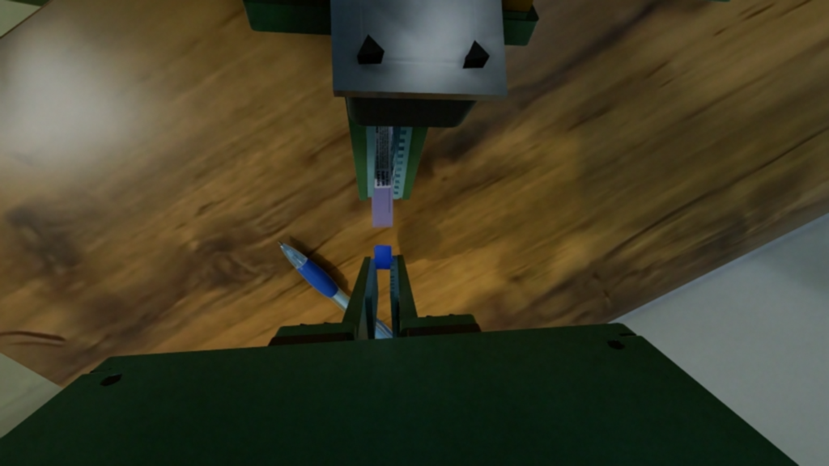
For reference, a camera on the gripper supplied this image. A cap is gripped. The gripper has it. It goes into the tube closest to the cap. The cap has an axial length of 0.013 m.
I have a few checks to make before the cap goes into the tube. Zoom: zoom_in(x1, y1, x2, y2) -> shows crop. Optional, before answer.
zoom_in(330, 200, 430, 300)
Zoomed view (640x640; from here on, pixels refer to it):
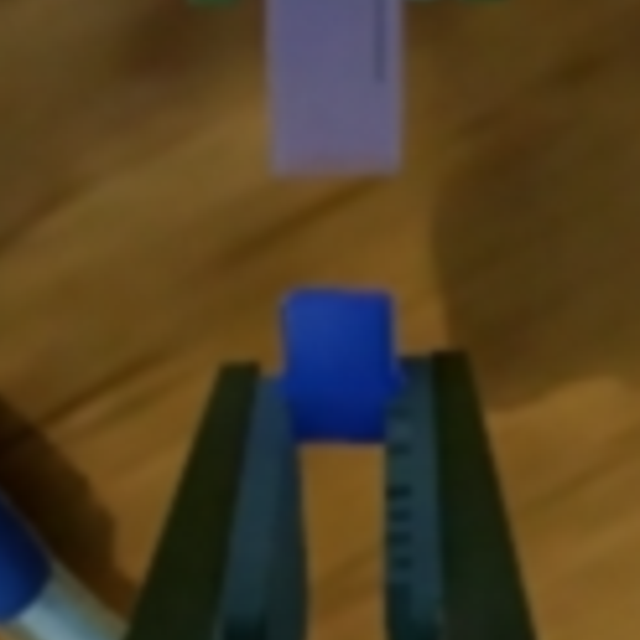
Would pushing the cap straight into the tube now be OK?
Not yet. Swing the cap's back end 3 degrees left and 9 degrees farther from the camera, pivoting on its leading end. Twist it 15 degrees clockwise, as seen from its back end. Then guide it straight in.
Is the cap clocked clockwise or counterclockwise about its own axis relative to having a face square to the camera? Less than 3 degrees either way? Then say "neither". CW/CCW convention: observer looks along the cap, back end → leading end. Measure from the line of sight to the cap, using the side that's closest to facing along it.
counterclockwise
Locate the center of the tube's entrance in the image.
[334, 164]
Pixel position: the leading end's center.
[337, 296]
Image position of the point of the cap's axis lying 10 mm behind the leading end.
[343, 404]
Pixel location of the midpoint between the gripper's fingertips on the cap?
[352, 484]
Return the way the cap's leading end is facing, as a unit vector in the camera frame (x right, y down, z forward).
[-0.02, -0.95, -0.31]
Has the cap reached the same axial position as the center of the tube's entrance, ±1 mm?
no
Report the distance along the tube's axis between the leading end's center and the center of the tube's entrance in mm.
12.5 mm
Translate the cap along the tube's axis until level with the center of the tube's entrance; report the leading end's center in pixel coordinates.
[336, 164]
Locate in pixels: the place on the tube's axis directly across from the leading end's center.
[335, 296]
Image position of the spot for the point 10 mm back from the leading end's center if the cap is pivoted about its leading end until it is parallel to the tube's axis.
[338, 397]
